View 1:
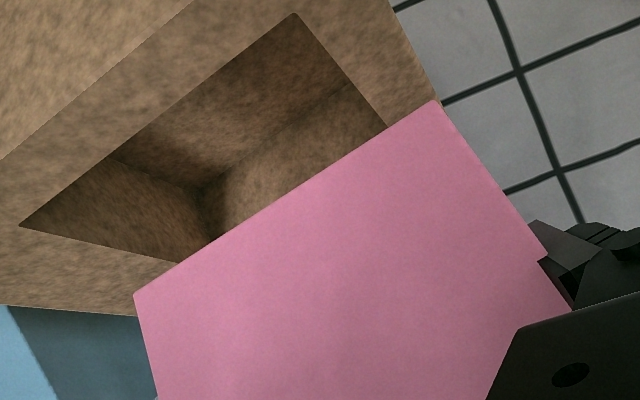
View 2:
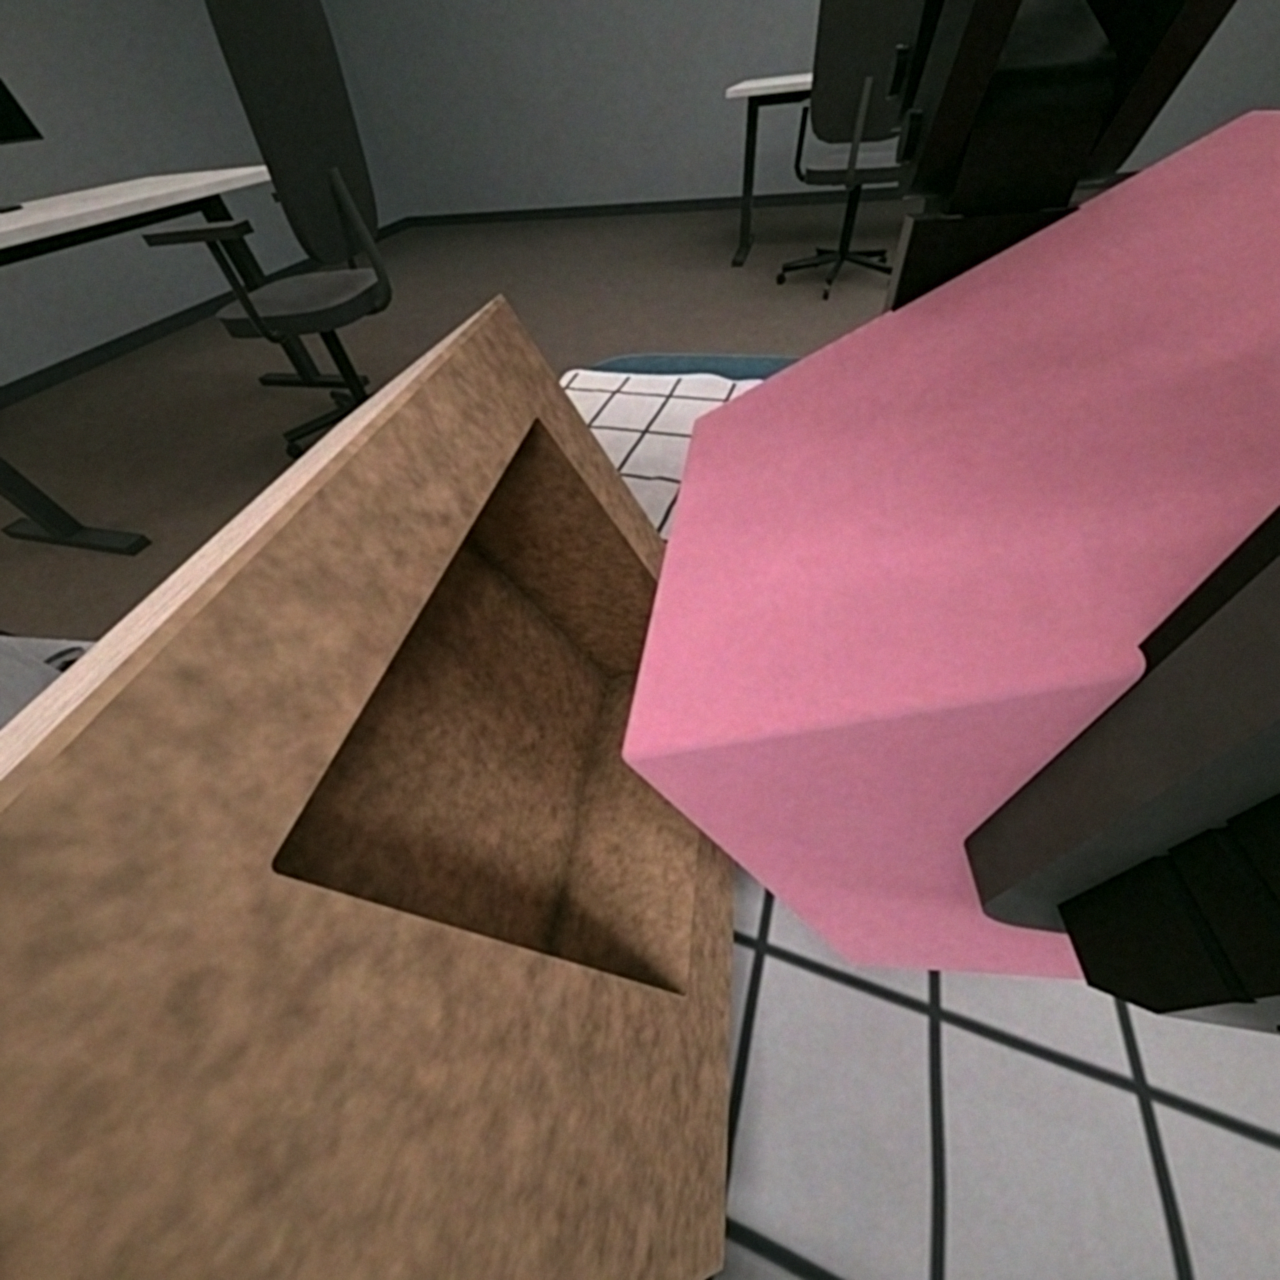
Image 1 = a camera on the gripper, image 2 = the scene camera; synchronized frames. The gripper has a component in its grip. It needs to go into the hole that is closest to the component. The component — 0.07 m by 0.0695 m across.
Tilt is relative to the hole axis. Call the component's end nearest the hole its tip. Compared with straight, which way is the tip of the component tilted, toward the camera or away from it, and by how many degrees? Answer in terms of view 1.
Away from the camera, 3°
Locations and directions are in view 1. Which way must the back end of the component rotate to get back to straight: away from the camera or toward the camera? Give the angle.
Away from the camera, 3°
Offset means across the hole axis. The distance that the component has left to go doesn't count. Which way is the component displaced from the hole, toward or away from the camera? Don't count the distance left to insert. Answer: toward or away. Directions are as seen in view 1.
away
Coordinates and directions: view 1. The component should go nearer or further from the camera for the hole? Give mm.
Nearer, 9.9 mm.
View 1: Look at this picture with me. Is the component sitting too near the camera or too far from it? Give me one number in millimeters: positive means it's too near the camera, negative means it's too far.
-9.9 mm
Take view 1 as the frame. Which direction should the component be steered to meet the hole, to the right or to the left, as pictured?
It should be steered to the left.
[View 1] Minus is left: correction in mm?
-14.1 mm
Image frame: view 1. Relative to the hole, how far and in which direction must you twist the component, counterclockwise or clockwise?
Twist it 4° counterclockwise.
